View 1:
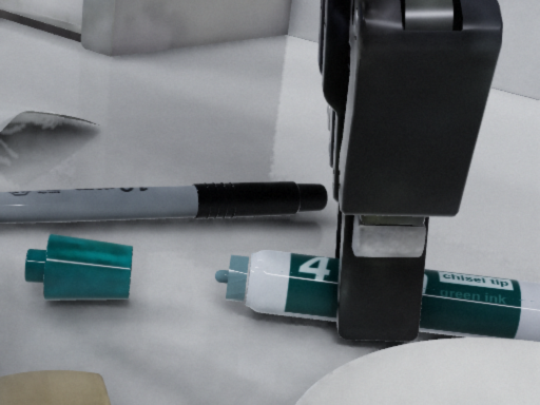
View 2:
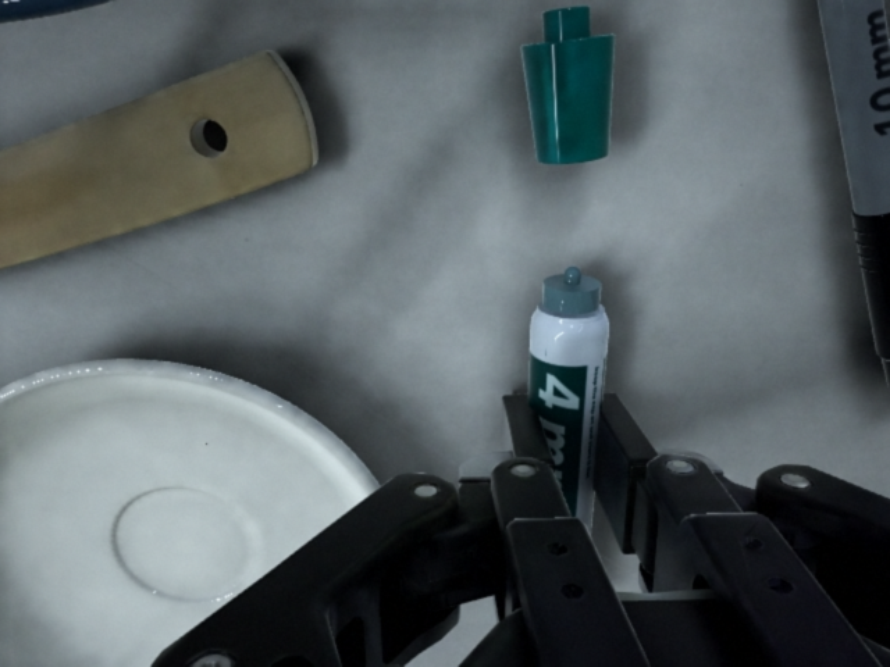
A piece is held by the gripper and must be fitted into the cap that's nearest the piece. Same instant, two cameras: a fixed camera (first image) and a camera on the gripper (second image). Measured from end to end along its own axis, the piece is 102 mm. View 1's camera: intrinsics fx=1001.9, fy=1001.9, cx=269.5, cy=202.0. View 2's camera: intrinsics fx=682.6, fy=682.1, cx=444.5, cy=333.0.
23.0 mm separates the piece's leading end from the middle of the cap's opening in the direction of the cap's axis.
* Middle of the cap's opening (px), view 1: [130, 272]
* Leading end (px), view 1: [214, 275]
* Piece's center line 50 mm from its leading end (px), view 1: [394, 296]
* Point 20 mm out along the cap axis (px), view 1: [203, 277]
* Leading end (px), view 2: [573, 266]
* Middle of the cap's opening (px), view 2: [572, 157]
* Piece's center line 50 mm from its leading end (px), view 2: [560, 461]
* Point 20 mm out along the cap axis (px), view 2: [576, 250]
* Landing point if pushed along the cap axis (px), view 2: [568, 159]
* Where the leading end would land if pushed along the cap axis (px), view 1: [131, 269]
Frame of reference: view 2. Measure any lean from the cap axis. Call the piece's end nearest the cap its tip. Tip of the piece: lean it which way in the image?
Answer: Left
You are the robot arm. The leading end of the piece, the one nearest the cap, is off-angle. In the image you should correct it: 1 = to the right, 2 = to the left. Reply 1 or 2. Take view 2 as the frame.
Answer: 2
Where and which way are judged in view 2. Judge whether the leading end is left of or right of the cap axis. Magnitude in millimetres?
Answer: Left, 1 mm
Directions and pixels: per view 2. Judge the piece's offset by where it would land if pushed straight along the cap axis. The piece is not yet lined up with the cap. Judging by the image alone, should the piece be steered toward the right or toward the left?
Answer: Toward the right
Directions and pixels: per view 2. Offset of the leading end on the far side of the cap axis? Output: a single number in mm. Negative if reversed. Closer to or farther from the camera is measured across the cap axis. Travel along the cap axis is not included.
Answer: -2
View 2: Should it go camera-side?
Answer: No.
